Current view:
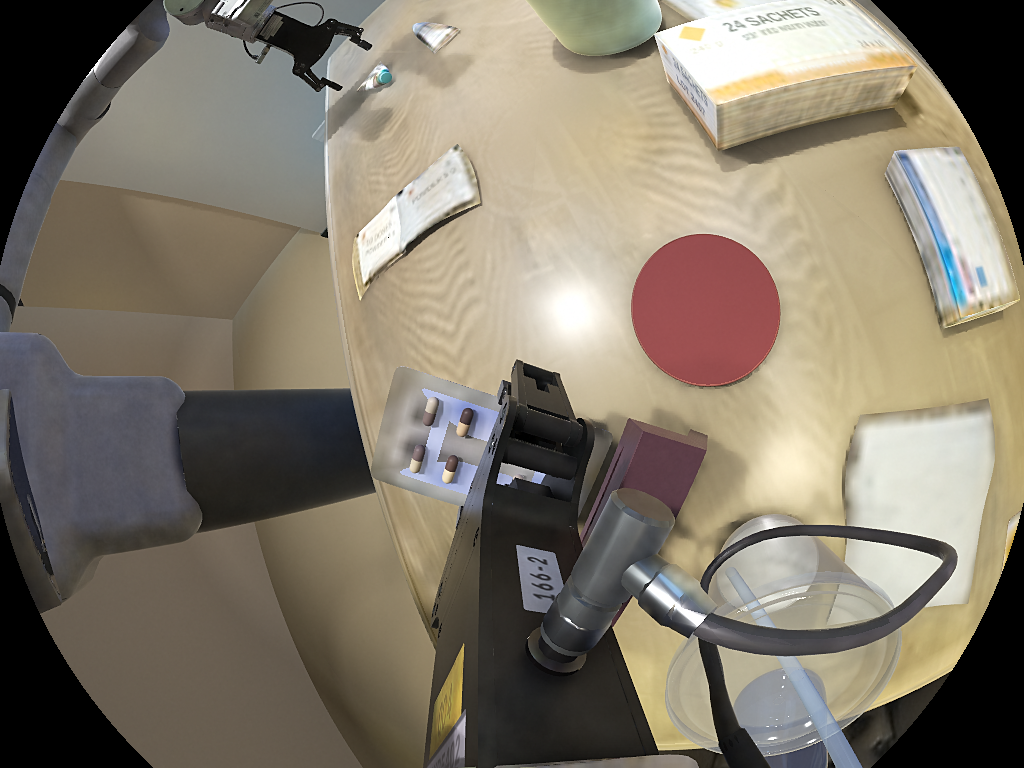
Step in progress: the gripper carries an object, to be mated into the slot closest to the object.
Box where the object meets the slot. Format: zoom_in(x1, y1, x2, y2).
zoom_in(320, 320, 680, 680)
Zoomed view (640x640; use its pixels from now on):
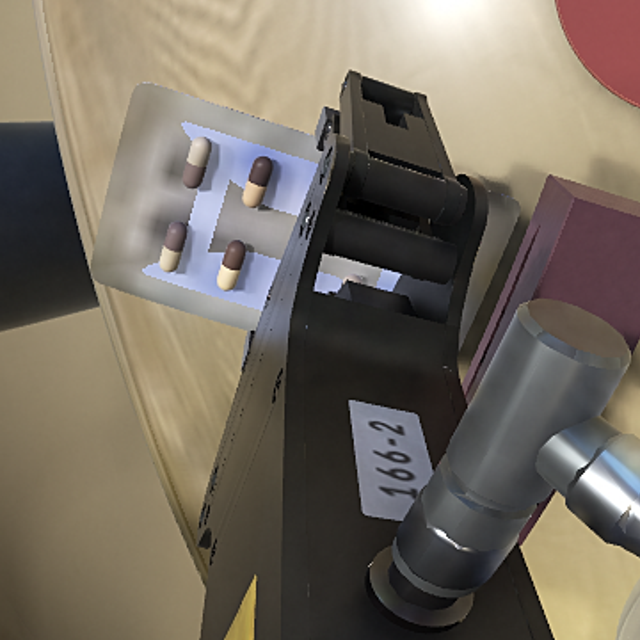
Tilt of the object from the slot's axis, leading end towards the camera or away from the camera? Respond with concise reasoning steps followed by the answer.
If it were straight, the object would be seen about 73° from end-on
It's seen about 66° from end-on
Its tail end leans 73 - 66 = 7° towards the camera, so its leading end points away from the camera
Answer: Away
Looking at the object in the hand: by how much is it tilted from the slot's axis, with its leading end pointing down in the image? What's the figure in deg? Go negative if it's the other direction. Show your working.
Leading end at x=484, y=295
50 mm back along its center line: x=316, y=249
If it were straight, that would be at x=315, y=247
The difference has a component of 2.6 px down in the image
At about 3.67 px/mm, that's 2.6 / 3.67 = 0.7 mm
Its tail end leans asin(0.7 / 50) = 1° that way, so its leading end points up in the image
Answer: -1
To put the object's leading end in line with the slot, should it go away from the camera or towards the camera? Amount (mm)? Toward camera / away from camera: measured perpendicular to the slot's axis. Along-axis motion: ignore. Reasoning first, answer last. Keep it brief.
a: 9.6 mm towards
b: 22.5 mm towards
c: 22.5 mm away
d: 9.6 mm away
Leading end at x=484, y=295, slot at x=497, y=324
Gap along the axis ≈ 2.9 mm
Pushed straight in, it lands at x=494, y=297
Its miss has a component of 10.8 px away from the camera
Scale that way ≈ 1.12 px/mm
Offset = 10.8 / 1.12 = 9.6 mm
Answer: a
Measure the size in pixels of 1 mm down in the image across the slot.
3.7
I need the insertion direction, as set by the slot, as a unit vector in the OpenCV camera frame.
[0.96, 0.30, 0.00]
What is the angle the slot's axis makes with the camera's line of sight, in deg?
71
